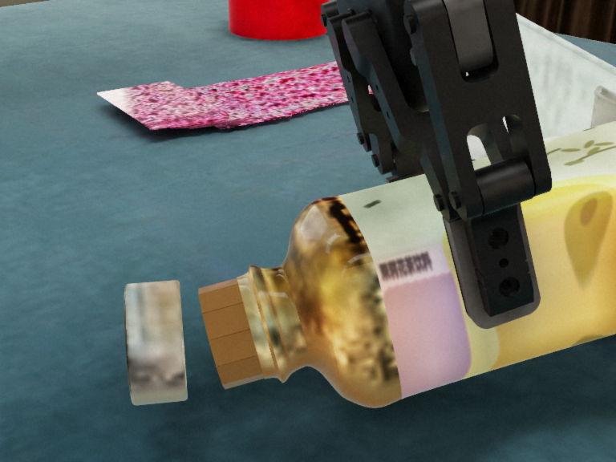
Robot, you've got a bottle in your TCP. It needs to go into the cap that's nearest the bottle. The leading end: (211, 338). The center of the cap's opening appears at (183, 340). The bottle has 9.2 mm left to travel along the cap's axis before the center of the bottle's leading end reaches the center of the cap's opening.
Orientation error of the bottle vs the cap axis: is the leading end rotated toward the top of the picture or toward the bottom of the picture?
down

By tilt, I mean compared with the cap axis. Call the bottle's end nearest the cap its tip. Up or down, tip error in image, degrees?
Down 11°

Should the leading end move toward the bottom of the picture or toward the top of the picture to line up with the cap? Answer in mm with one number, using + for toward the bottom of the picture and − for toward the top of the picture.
0

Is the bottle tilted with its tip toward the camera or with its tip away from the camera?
It's tilted 5° with its tip away from the camera.
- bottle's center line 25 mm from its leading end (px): (282, 318)
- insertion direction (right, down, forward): [-0.99, 0.07, -0.15]
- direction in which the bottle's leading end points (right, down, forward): [-0.96, 0.27, -0.08]
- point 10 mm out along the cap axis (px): (213, 337)
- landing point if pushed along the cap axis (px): (183, 341)
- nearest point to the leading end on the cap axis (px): (210, 337)
